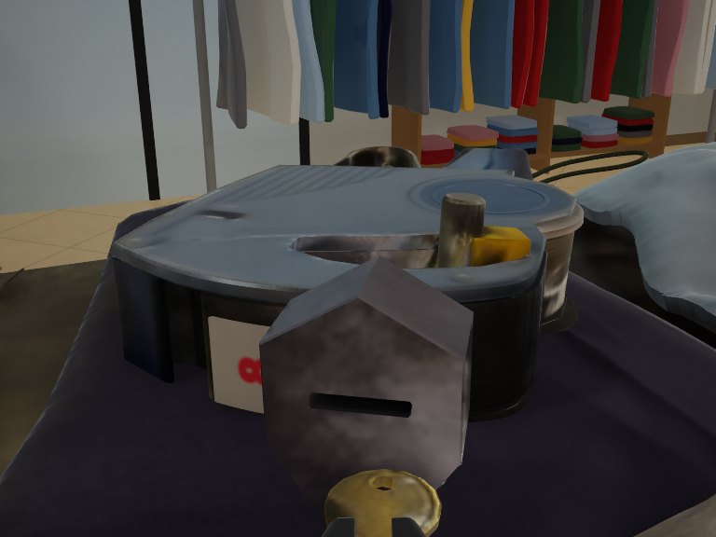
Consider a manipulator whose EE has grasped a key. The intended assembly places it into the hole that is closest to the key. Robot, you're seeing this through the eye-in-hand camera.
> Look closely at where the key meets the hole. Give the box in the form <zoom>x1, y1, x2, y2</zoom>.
<zoom>280, 267, 550, 537</zoom>
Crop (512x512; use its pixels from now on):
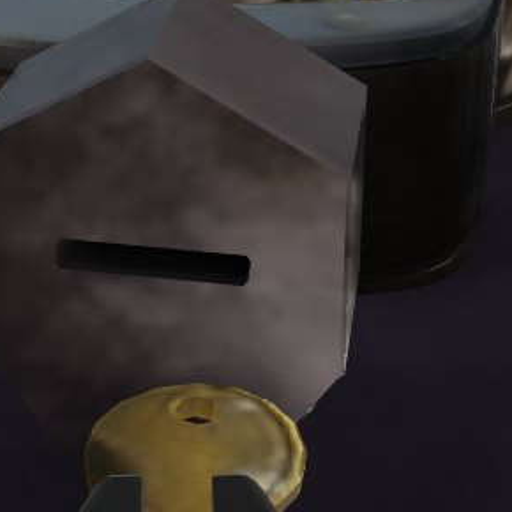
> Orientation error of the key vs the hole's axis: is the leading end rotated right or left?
Left
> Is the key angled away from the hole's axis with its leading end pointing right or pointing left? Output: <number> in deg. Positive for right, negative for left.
-9
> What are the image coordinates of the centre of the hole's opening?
[151, 262]
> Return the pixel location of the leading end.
[193, 390]
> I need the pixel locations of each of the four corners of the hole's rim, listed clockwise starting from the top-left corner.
[54, 237], [250, 255], [250, 286], [55, 268]
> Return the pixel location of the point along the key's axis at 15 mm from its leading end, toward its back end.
[190, 503]
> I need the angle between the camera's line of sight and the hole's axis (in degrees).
33°
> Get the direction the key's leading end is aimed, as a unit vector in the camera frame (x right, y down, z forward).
[0.05, -0.36, 0.93]
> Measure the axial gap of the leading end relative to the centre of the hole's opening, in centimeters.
1.74 cm
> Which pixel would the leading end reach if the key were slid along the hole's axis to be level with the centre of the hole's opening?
[224, 289]
